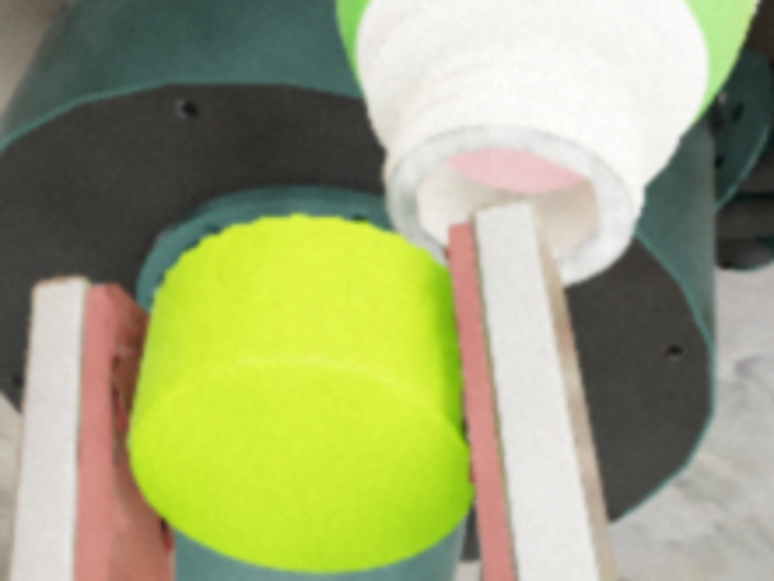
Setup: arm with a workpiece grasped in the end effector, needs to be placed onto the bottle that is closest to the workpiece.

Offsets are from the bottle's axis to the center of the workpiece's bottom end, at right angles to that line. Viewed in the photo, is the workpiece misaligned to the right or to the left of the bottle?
Left
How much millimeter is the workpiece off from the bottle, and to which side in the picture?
16 mm to the left
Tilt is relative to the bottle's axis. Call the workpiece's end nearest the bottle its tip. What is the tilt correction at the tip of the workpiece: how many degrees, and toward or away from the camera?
7° toward the camera
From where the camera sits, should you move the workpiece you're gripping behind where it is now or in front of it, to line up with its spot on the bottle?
In front
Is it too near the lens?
No
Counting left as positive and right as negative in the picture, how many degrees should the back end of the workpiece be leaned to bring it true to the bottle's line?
7°
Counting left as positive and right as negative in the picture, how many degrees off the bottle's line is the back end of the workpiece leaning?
-7°
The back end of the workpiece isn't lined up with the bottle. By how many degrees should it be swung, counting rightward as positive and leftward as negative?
-7°
